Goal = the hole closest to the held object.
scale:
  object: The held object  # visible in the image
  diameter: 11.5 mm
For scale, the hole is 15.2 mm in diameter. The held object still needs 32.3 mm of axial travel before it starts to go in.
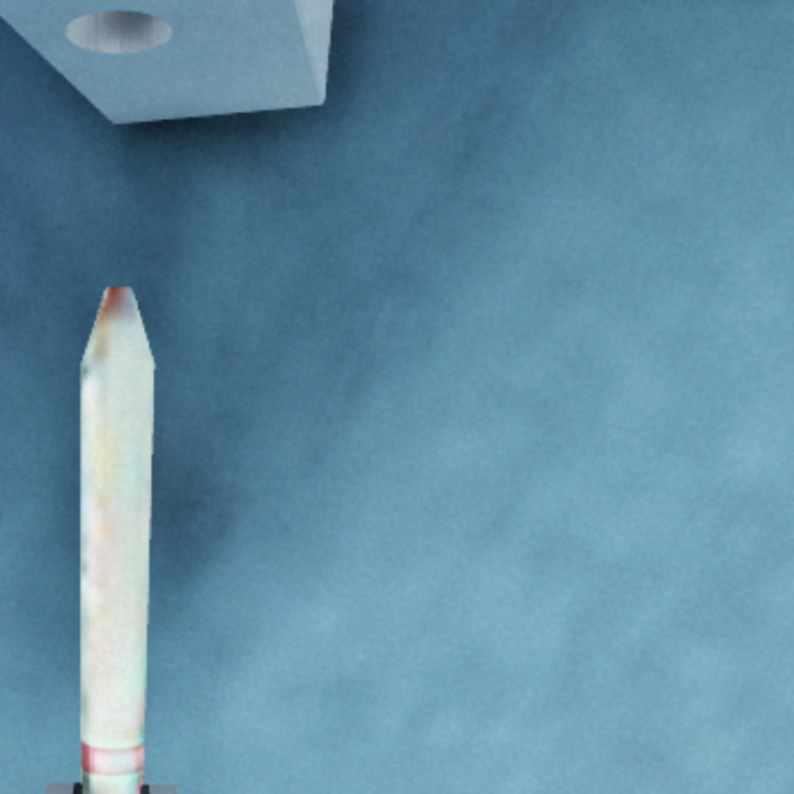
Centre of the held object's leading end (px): [118, 288]
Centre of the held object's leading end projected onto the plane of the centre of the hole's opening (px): [121, 28]

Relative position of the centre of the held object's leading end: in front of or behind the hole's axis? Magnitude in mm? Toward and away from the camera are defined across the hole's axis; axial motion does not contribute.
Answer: 2 mm in front

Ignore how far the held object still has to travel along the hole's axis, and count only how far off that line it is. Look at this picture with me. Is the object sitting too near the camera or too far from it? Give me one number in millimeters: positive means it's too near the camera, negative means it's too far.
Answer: +2 mm

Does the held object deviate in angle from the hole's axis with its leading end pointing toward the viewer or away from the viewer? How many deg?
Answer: 5° away

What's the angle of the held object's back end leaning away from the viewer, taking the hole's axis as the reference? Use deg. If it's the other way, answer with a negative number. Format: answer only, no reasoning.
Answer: -5
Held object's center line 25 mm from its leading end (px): [116, 457]
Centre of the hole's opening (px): [118, 33]
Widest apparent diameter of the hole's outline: 107 px
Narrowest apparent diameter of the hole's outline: 43 px
